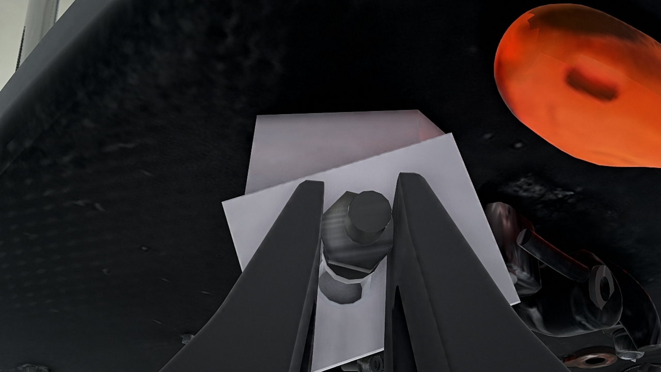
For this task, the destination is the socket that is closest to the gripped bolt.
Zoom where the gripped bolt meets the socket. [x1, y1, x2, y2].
[270, 170, 430, 330]
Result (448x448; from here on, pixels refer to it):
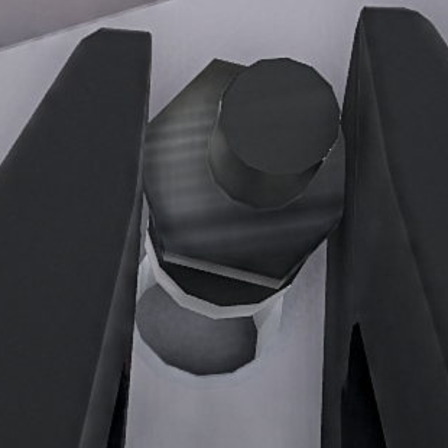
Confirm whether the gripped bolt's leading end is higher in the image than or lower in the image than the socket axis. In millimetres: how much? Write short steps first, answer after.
Leading end at [223, 241], socket at [207, 299]
Gap along the axis ≈ 12.3 mm
Pushed straight in, it lands at [210, 275]
Its miss has a component of 24.1 px toward the top of the picture
Scale that way ≈ 14.73 px/mm
Offset = 24.1 / 14.73 = 1.6 mm
Answer: 1.6 mm higher
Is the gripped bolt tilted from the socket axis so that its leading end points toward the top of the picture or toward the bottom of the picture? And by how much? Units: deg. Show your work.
Leading end at [223, 241]
30 mm back along its center line: [272, 128]
If it were straight, that would be at [269, 120]
The difference has a component of 8.3 px toward the bottom of the picture
At about 21.37 px/mm, that's 8.3 / 21.37 = 0.4 mm
Its rear end leans asin(0.4 / 30) = 1° that way, so its leading end points toward the top of the picture
Answer: 1° up
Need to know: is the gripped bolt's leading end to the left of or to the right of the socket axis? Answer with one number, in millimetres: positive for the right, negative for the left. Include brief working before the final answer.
Leading end at [223, 241], socket at [207, 299]
Gap along the axis ≈ 12.3 mm
Pushed straight in, it lands at [210, 275]
Its miss has a component of 4.0 px to the right
Scale that way ≈ 14.76 px/mm
Offset = 4.0 / 14.76 = 0.3 mm
Answer: 0.3
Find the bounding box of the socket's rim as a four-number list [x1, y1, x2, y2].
[130, 225, 283, 374]
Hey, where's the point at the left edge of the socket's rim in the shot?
[130, 298]
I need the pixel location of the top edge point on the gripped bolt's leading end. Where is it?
[223, 163]
